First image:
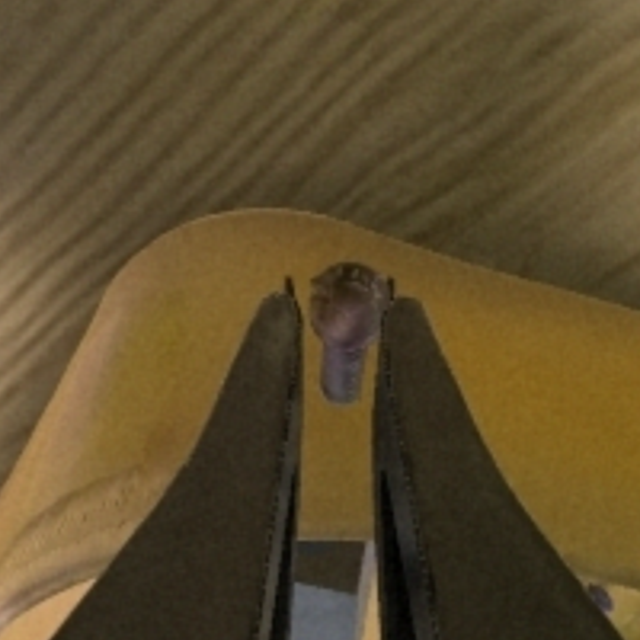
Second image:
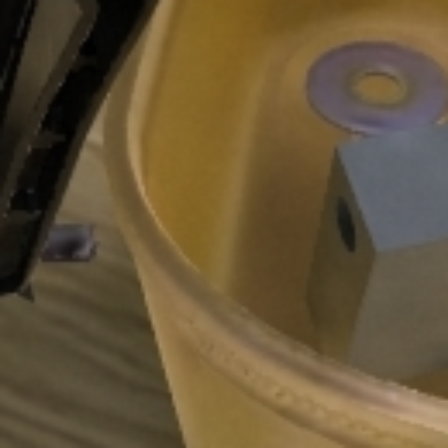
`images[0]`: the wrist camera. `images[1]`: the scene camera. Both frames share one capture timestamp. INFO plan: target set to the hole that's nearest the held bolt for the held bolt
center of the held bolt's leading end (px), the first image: (340, 390)
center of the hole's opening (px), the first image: (311, 527)
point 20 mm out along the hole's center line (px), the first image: (310, 449)
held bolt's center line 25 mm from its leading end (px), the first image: (342, 298)
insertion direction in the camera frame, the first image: [0.04, 0.79, 0.61]
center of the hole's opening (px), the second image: (345, 224)
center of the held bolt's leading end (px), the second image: (97, 242)
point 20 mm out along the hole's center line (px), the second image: (213, 250)
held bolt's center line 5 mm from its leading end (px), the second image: (62, 244)
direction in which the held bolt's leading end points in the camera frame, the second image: [0.95, -0.01, 0.30]
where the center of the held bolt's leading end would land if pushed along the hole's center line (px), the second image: (337, 195)
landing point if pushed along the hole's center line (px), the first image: (338, 540)
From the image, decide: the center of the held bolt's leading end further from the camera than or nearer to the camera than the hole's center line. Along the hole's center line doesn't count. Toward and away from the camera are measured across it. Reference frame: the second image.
further
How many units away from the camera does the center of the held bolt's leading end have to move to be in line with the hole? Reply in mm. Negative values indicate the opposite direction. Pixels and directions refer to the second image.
-1
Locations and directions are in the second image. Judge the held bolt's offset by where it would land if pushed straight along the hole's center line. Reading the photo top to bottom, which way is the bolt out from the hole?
Toward the top
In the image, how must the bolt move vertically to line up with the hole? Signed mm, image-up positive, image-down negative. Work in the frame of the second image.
-4 mm
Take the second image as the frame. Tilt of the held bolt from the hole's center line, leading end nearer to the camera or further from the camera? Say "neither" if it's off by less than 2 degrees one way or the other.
further
